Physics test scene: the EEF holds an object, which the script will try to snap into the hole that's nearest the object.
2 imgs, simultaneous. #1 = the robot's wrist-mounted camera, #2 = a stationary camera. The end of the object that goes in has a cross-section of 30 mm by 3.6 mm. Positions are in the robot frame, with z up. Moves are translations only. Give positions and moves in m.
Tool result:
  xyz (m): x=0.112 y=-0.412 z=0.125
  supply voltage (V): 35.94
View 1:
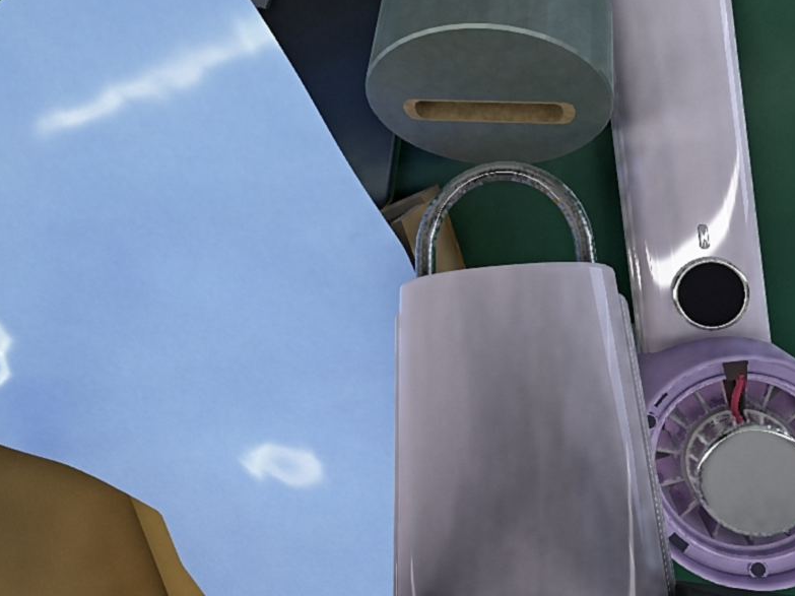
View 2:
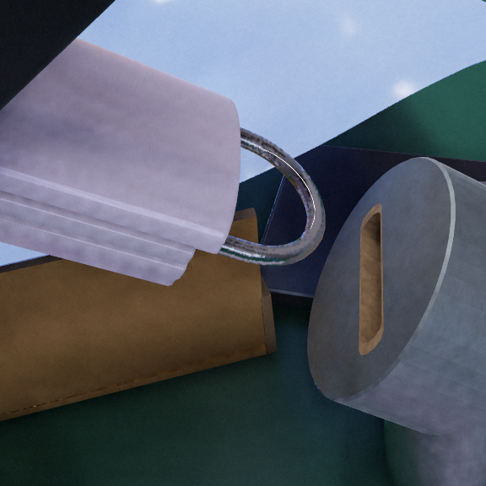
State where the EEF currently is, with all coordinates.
x=0.112 y=-0.412 z=0.125
